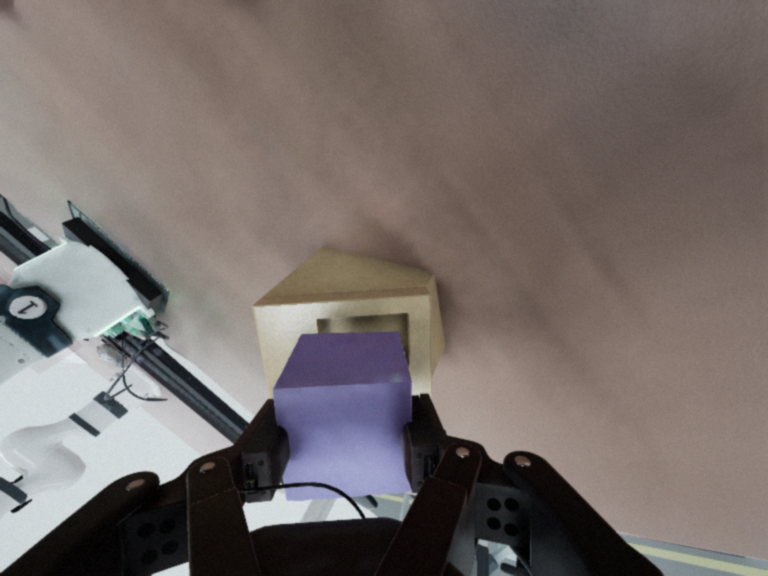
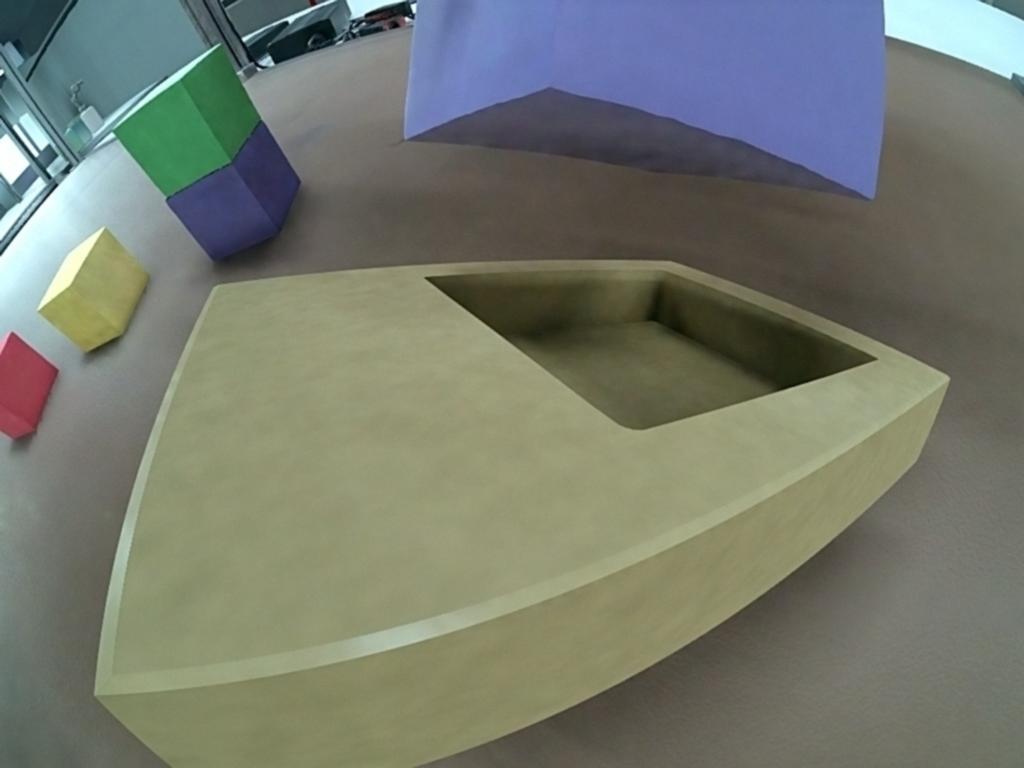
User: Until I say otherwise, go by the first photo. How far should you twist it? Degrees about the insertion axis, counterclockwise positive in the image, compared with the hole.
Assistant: +3
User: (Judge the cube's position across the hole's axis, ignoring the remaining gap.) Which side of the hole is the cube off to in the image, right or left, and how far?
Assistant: Left, 8.4 mm
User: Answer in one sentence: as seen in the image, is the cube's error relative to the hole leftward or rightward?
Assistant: Its error is leftward.
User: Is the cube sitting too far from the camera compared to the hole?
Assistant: No
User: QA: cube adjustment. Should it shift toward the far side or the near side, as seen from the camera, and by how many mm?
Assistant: Far side, 1.4 mm
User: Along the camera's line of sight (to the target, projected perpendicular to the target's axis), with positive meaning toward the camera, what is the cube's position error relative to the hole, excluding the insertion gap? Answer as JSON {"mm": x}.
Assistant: {"mm": 1.4}
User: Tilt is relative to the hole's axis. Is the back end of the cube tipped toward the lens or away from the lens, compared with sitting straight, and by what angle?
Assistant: Toward the lens, 2°
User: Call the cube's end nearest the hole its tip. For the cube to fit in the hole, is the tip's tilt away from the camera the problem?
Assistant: Yes
